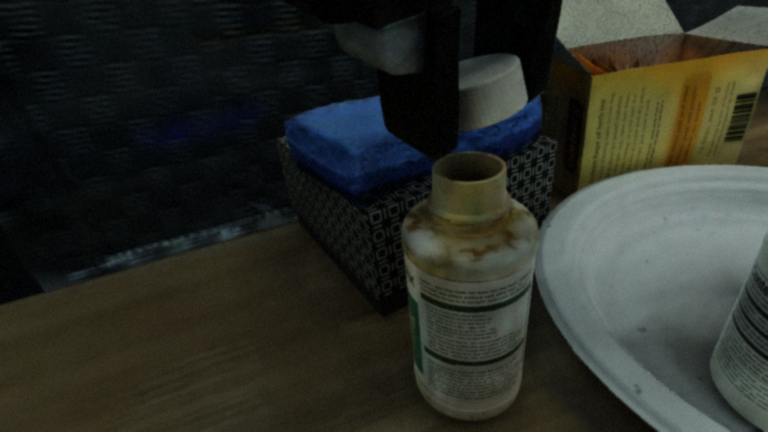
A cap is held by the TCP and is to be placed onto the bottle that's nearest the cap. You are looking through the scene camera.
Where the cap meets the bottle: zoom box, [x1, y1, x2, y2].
[400, 60, 570, 230]
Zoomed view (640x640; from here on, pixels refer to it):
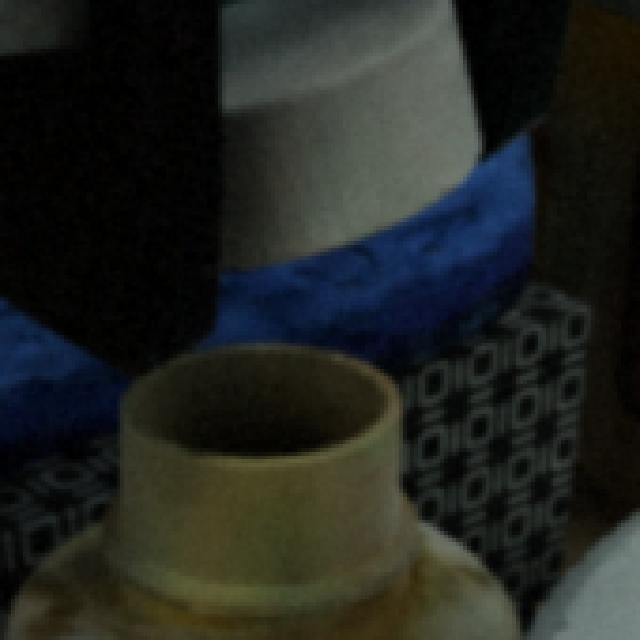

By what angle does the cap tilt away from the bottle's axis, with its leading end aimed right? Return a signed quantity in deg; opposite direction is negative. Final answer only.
13

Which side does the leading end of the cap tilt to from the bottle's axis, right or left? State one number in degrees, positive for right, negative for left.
13

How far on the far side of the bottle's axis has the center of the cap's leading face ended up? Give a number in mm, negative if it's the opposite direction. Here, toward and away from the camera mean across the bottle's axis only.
1

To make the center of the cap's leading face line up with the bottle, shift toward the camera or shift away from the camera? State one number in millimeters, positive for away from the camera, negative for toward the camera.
-1
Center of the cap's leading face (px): (286, 192)
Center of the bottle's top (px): (258, 398)
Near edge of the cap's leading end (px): (288, 267)
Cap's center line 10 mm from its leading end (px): (256, 58)
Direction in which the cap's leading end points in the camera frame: [0.31, 0.82, 0.49]
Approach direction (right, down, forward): [0.09, 0.85, 0.52]
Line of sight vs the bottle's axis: 64°
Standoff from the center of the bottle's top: 16 mm
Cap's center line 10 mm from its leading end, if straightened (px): (288, 52)
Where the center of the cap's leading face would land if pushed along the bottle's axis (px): (284, 392)
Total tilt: 13°
